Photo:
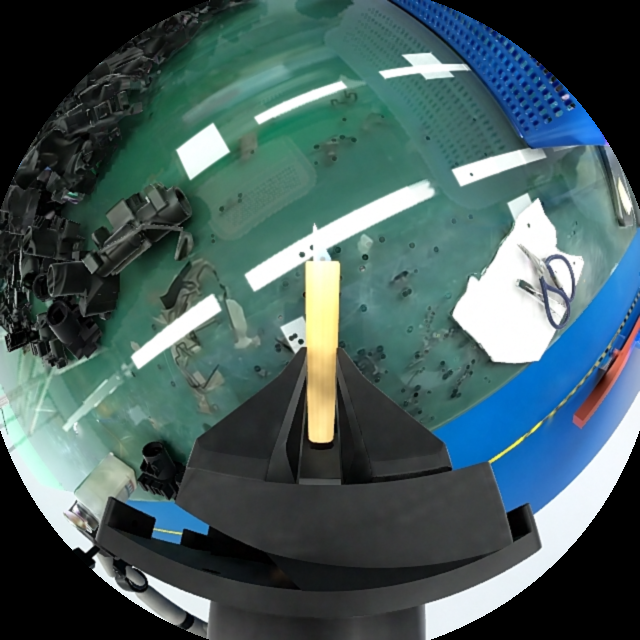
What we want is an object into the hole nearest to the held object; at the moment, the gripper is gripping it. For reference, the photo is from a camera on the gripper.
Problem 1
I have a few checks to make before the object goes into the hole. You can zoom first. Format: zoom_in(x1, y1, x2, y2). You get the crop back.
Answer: zoom_in(270, 370, 380, 480)
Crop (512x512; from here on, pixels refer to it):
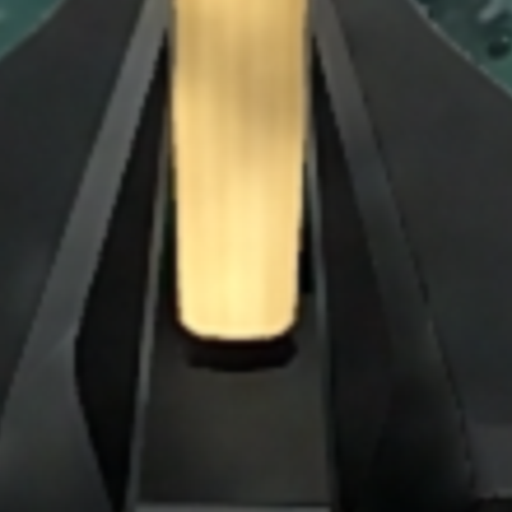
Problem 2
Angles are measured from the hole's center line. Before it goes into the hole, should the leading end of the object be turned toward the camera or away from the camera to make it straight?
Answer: away
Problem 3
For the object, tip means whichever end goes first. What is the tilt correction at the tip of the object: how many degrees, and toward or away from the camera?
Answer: 16° away from the camera
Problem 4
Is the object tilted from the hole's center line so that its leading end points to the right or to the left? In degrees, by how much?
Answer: 2 degrees left
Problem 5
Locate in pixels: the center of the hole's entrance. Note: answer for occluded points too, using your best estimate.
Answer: [237, 349]
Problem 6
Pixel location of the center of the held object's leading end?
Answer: [237, 325]
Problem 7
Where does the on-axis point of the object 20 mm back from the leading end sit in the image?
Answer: [238, 211]
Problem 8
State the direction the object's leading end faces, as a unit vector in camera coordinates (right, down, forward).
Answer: [-0.01, 0.96, 0.26]
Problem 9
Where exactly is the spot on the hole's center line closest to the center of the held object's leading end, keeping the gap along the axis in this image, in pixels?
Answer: [237, 340]
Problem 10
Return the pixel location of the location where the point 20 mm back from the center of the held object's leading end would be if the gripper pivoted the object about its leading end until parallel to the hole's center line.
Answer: [234, 245]
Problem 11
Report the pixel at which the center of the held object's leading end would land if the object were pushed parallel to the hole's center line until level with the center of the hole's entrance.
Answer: [237, 334]
